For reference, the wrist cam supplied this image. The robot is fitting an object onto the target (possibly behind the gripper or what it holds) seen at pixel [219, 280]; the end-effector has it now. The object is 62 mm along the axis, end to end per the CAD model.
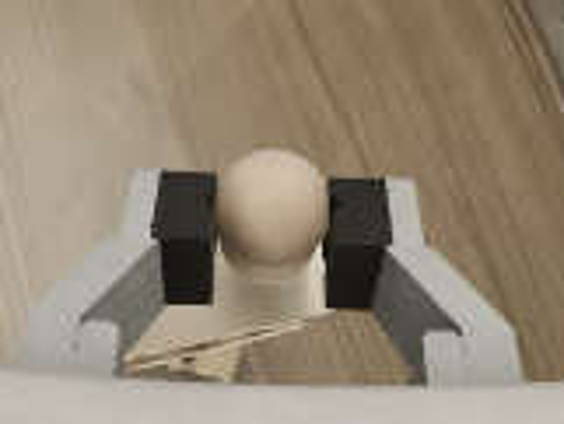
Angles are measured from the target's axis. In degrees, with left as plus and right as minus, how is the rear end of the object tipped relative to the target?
+8.5°
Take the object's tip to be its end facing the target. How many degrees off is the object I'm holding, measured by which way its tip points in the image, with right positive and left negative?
8.5°
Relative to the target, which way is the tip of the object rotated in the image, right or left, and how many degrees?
Right, 8.5 degrees
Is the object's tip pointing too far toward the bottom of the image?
No
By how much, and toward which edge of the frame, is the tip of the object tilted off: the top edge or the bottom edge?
8.8° toward the top edge
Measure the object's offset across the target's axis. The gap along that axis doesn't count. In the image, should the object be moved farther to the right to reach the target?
No
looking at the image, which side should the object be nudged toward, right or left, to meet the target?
left
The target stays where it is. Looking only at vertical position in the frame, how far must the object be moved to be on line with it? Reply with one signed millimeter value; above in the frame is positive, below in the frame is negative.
-8.2 mm
